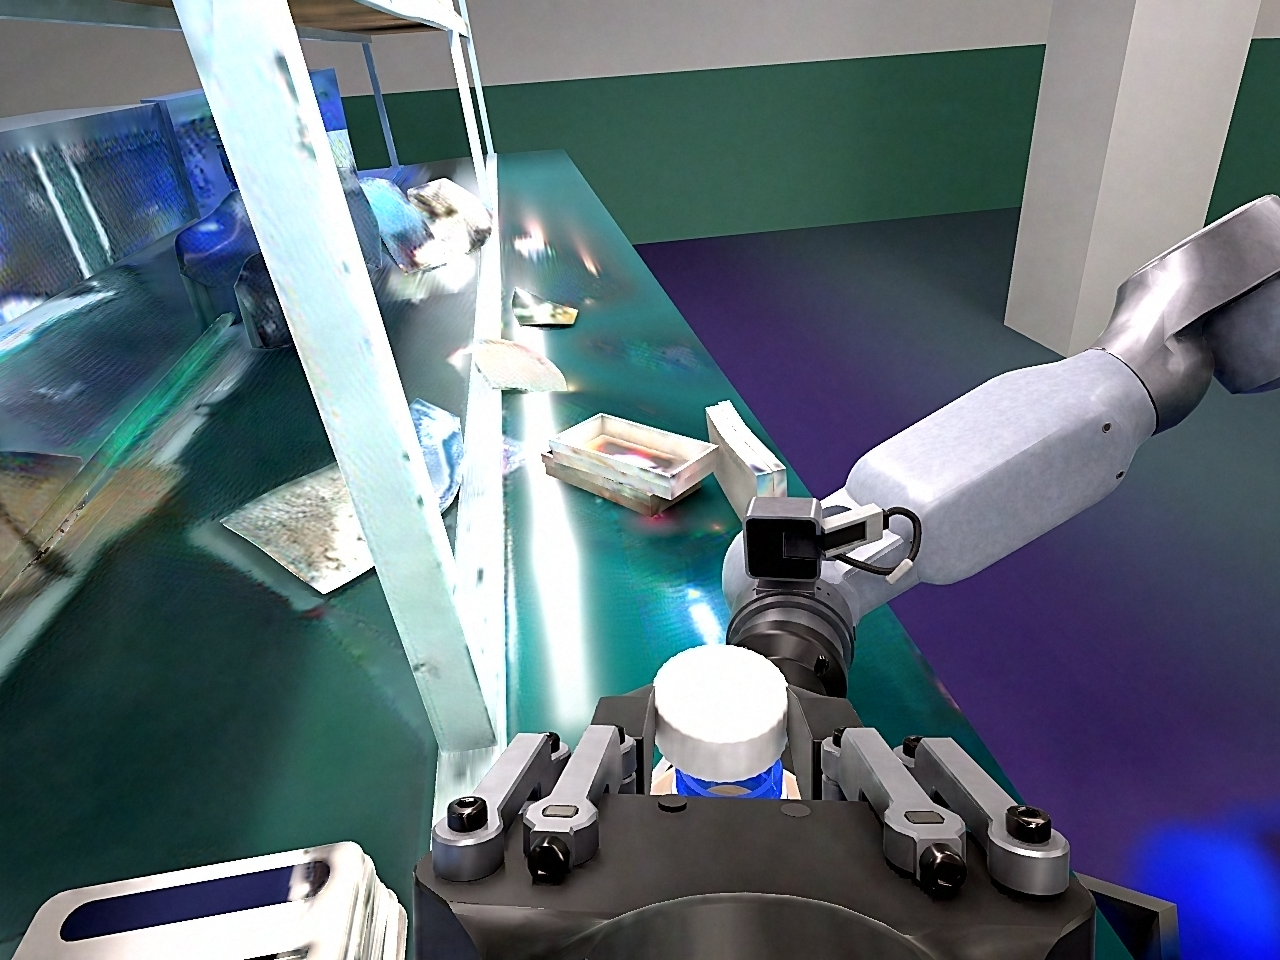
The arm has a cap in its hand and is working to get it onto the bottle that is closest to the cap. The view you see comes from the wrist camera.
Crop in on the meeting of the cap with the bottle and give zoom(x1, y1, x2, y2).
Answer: zoom(540, 610, 830, 900)
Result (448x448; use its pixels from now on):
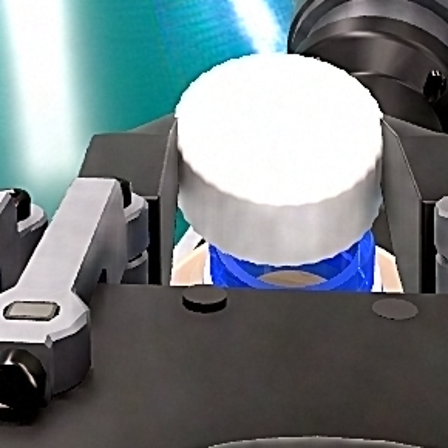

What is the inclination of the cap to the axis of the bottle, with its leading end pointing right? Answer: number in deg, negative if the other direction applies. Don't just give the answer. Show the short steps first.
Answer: Leading end at (277, 183)
10 mm back along its center line: (278, 142)
If it were straight, that would be at (276, 141)
The difference has a component of 1.6 px right
At about 5.77 px/mm, that's 1.6 / 5.77 = 0.3 mm
Its rear end leans asin(0.3 / 10) = 2° that way, so its leading end points left
Answer: -2

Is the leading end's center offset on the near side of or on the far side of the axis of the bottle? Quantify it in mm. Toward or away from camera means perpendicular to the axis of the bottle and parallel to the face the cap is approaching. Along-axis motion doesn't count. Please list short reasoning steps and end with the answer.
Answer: Leading end at (277, 183), bottle at (291, 232)
Gap along the axis ≈ 21.2 mm
Pushed straight on, it lands at (279, 267)
Its miss has a component of 36.1 px to the near side
Scale that way ≈ 4.17 px/mm
Offset = 36.1 / 4.17 = 8.7 mm
Answer: Near side, 8.7 mm

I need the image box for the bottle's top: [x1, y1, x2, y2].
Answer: [212, 174, 371, 296]

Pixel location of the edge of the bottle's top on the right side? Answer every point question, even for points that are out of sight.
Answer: (371, 233)

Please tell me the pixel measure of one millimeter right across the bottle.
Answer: 5.2

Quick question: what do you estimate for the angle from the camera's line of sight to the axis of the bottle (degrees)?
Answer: 43 deg

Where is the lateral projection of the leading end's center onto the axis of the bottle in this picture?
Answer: (290, 149)
